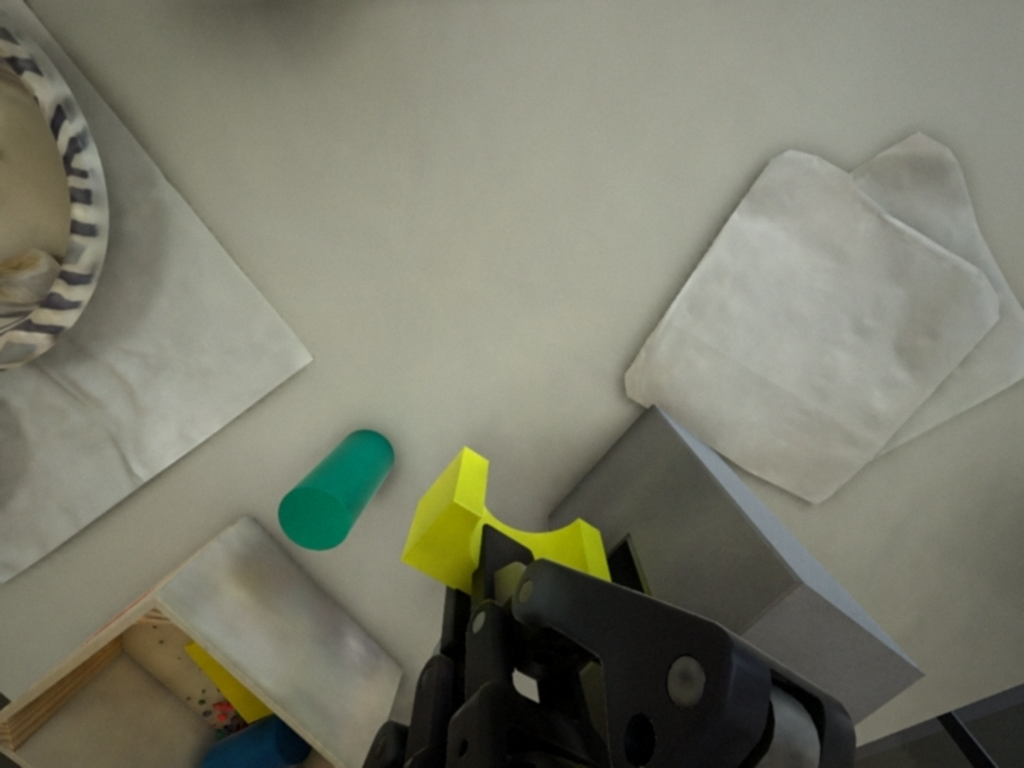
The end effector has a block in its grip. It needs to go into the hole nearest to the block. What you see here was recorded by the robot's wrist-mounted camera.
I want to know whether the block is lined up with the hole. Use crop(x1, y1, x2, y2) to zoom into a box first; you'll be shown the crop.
crop(380, 428, 720, 768)
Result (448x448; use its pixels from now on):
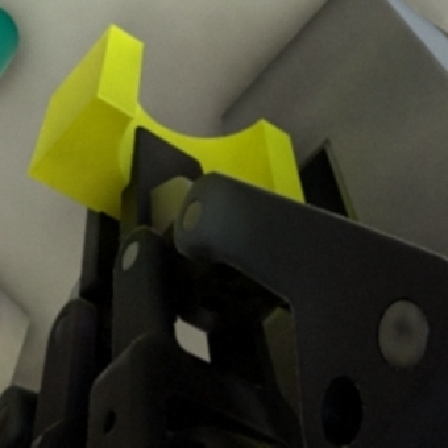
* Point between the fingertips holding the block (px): x=144, y=168
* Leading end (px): x=261, y=206
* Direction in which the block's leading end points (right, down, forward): [0.80, 0.55, 0.23]
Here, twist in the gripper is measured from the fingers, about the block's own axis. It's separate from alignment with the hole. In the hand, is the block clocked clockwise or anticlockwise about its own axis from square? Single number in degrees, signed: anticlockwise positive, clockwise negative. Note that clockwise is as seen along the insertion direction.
-7
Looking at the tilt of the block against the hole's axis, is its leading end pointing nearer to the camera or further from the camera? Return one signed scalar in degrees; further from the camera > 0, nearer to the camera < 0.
5
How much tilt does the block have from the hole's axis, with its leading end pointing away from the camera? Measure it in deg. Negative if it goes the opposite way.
5
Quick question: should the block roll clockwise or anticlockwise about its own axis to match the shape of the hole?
Anticlockwise
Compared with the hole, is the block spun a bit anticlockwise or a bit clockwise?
clockwise
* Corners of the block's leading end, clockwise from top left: x=224, y=194, x=288, y=134, x=309, y=220, x=231, y=285
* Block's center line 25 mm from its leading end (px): x=187, y=162
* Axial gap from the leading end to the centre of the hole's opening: 6.7 mm
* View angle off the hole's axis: 59°
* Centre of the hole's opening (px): x=295, y=228
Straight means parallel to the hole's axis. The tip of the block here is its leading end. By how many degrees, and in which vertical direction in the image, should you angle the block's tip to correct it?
4° down
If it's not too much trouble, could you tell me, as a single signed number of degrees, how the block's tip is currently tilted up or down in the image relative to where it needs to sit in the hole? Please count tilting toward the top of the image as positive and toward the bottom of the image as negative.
+4°
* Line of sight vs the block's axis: 57°
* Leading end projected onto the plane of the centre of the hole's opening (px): x=280, y=219
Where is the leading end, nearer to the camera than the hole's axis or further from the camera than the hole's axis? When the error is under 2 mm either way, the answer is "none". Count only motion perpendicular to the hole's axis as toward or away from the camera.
Further
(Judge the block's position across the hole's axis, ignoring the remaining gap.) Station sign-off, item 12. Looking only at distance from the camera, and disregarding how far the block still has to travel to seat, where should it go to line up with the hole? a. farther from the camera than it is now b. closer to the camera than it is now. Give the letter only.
b
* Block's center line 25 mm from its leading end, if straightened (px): x=187, y=155
